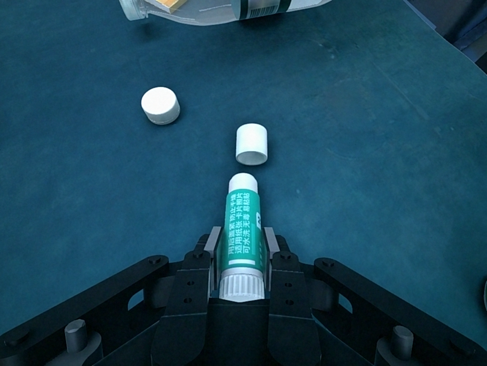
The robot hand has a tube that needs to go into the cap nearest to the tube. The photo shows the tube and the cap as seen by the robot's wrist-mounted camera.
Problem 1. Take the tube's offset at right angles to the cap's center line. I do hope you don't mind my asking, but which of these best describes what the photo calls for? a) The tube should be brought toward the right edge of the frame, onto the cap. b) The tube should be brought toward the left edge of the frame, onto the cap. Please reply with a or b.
a

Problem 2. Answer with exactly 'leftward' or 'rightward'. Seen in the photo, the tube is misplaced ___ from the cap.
leftward

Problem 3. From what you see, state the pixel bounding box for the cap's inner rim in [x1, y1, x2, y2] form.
[238, 152, 264, 164]

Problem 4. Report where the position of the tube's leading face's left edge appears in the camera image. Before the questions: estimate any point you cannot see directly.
(231, 181)

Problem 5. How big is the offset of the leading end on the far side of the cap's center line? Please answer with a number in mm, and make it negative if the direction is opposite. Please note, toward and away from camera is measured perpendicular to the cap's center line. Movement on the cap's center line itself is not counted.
0.3

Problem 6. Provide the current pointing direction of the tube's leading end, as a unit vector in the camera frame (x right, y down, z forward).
[0.01, -0.76, 0.65]

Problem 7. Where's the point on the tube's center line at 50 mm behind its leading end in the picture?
(242, 240)

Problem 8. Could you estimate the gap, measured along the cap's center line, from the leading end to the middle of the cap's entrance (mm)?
19.4 mm

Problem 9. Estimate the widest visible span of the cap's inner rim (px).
27 px

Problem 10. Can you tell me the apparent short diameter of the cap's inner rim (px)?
12 px

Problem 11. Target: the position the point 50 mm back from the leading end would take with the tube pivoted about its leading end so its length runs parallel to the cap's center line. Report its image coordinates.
(241, 247)

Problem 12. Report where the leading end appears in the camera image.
(243, 181)

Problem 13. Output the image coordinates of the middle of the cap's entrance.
(251, 158)

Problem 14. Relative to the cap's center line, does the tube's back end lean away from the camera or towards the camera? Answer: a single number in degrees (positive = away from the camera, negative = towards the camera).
-19

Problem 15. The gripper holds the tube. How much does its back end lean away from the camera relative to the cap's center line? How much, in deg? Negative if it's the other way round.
-19

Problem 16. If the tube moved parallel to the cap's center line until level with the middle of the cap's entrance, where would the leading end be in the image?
(243, 158)
